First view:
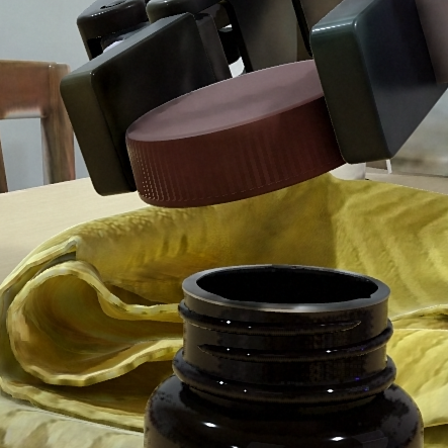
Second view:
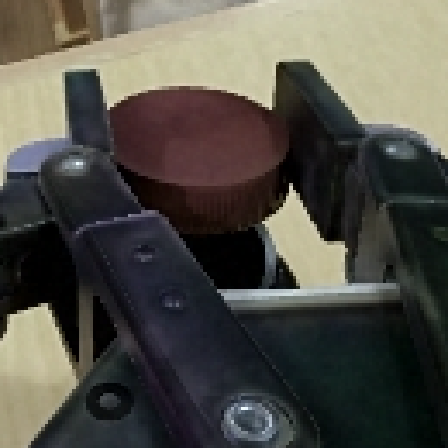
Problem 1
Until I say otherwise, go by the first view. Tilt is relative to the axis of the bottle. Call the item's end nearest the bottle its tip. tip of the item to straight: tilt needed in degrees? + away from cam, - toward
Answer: -9°
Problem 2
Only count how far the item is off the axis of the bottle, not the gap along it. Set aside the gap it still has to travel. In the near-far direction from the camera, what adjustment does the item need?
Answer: Move it farther from the camera.
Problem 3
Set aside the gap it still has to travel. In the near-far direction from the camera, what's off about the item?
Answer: It's too near the camera.
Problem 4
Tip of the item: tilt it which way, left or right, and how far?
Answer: 17° to the left
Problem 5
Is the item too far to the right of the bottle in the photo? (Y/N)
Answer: N
